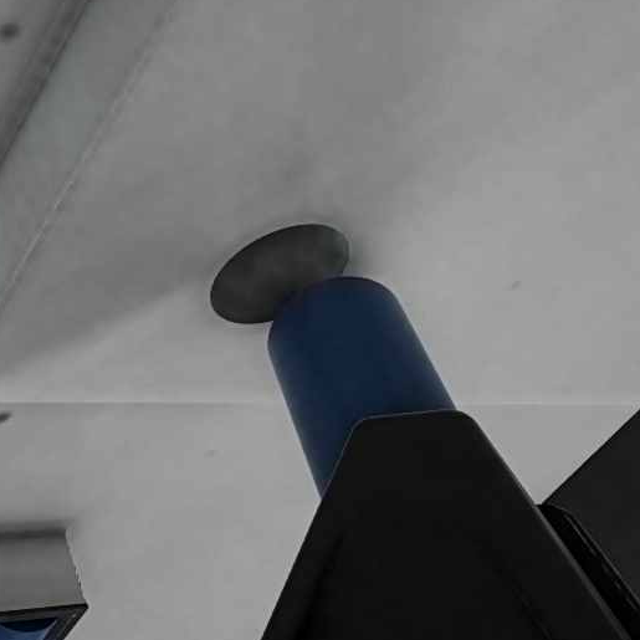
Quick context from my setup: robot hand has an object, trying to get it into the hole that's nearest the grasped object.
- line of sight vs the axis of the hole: 57 deg
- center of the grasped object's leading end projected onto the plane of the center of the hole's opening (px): x=310, y=285
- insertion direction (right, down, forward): [-0.35, -0.69, 0.63]
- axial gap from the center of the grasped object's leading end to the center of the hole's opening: 0.7 cm
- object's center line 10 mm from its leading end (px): x=360, y=389
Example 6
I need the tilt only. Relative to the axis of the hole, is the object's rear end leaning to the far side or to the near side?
near side
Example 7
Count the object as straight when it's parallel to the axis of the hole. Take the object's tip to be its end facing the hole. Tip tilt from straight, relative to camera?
20° away from the camera.
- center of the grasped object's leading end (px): x=335, y=332
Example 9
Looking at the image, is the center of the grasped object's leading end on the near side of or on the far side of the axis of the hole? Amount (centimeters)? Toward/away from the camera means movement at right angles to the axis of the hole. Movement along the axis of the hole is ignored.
far side, 0.5 cm
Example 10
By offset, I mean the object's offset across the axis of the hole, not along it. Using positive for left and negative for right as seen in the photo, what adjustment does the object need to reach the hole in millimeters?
+3 mm
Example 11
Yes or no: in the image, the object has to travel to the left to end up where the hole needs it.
Yes
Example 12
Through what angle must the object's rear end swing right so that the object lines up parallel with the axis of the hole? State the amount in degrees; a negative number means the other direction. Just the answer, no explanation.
3
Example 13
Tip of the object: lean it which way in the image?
Left
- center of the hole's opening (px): x=280, y=276
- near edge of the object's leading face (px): x=311, y=281
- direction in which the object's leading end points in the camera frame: [-0.19, -0.48, 0.86]
